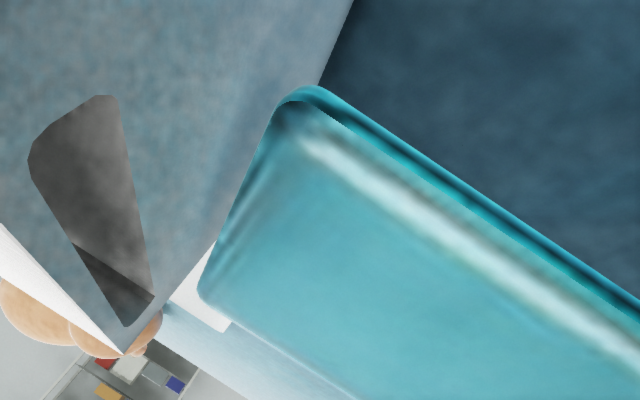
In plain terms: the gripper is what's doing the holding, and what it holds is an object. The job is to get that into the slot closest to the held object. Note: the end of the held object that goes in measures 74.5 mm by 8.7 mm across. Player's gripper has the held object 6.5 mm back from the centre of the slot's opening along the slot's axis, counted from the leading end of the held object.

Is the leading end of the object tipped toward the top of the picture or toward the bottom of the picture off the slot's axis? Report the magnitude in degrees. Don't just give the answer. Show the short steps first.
Leading end at x=227, y=214
50 mm back along its center line: x=413, y=331
If it were straight, that would be at x=413, y=334
The difference has a component of 2.9 px toward the top of the picture
At about 4.47 px/mm, that's 2.9 / 4.47 = 0.6 mm
Its back end leans asin(0.6 / 50) = 1° that way, so its leading end points toward the bottom of the picture
Final answer: down, 1°
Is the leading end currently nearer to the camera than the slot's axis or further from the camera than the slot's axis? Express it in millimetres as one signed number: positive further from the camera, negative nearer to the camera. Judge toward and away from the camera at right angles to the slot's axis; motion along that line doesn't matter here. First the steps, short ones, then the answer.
Leading end at x=227, y=214, slot at x=123, y=264
Gap along the axis ≈ 6.5 mm
Pushed straight in, it lands at x=203, y=198
Its miss has a component of 22.3 px further from the camera
Scale that way ≈ 1.47 px/mm
Offset = 22.3 / 1.47 = 15.2 mm
Final answer: 15.2
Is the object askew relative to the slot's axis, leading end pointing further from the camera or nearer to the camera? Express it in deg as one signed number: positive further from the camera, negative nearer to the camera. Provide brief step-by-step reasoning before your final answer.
If it were straight, the object would be seen about 80° from end-on
It's seen about 80° from end-on
Its back end leans 80 - 80 = 0°
Final answer: 0
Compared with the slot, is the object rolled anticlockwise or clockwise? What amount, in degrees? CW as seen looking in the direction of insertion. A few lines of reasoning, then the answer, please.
Across its leading end, its midline runs from x=218, y=224 to x=236, y=204
Matched to the slot, that would run from x=217, y=226 to x=236, y=202
So it's rolled about 13° clockwise
Final answer: clockwise, 13°
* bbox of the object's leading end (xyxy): [192, 94, 280, 290]
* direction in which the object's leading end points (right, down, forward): [-0.84, -0.54, -0.02]
